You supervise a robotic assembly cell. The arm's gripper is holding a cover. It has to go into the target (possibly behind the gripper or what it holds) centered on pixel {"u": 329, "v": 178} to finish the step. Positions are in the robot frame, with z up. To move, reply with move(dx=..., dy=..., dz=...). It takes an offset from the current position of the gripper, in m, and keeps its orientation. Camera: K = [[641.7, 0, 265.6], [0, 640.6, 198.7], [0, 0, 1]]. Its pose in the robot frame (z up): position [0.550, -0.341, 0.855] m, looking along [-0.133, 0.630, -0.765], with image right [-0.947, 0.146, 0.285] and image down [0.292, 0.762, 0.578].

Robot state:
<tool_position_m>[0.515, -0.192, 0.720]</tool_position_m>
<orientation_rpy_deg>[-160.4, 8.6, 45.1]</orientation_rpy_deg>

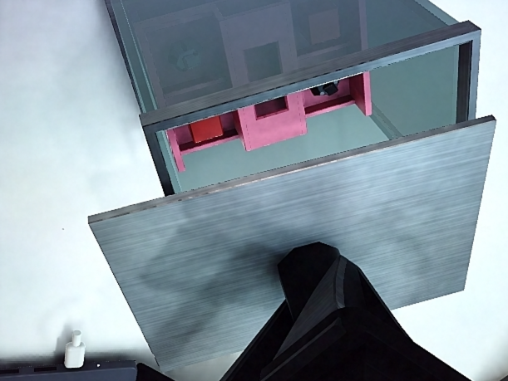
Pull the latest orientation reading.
[-160.4, 8.6, 45.1]
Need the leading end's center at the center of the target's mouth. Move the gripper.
move(dx=-0.020, dy=-0.002, dz=-0.022)
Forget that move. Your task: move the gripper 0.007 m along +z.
move(dx=0.000, dy=0.000, dz=0.007)
